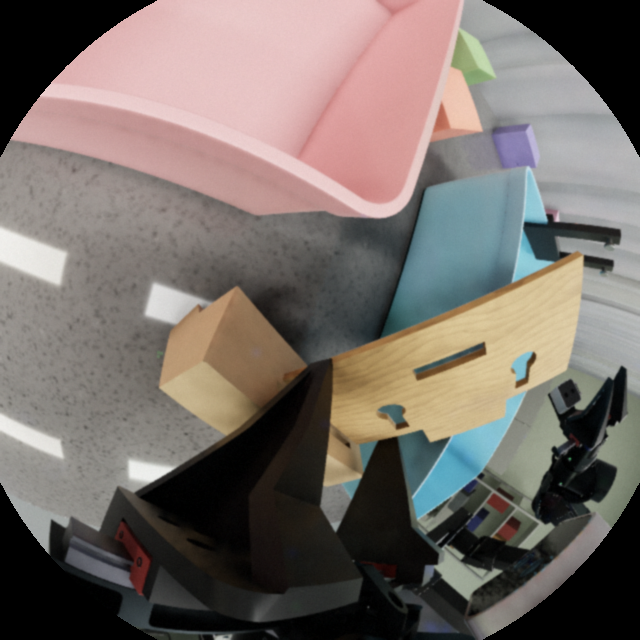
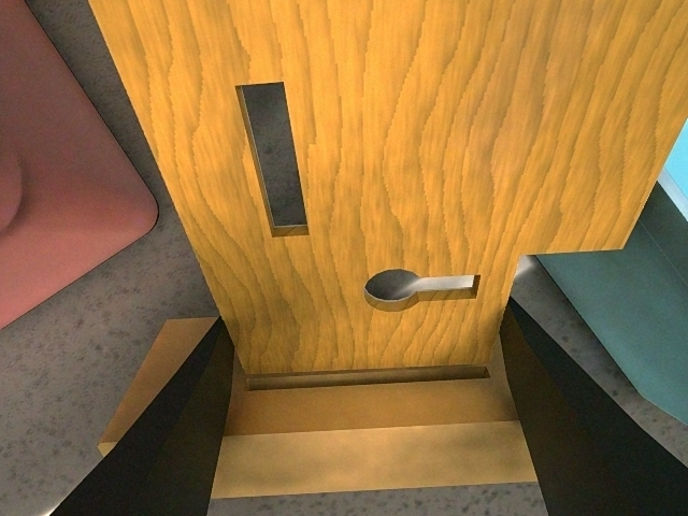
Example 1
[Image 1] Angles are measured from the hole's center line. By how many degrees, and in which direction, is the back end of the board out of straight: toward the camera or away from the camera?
7°, toward the camera
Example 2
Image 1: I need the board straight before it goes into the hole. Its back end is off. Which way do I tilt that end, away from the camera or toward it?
Away from the camera.
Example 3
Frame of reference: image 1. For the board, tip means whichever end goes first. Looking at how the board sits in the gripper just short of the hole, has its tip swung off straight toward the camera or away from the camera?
Its tip has swung 7° away from the camera.
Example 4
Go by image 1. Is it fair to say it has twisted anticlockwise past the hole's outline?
No
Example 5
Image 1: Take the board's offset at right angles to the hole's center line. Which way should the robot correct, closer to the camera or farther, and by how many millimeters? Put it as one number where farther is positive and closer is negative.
-1.2 mm
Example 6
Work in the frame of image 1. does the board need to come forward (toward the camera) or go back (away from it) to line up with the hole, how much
forward, 1.2 mm
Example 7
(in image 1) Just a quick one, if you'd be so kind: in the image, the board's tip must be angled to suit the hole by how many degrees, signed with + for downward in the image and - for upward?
+7°
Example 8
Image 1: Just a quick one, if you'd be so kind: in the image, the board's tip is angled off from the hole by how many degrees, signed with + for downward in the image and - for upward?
-7°
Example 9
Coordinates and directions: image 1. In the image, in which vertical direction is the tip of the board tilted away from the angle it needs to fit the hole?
Up
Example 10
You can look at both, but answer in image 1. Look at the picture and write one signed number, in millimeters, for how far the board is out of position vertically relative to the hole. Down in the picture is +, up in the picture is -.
-1.8 mm
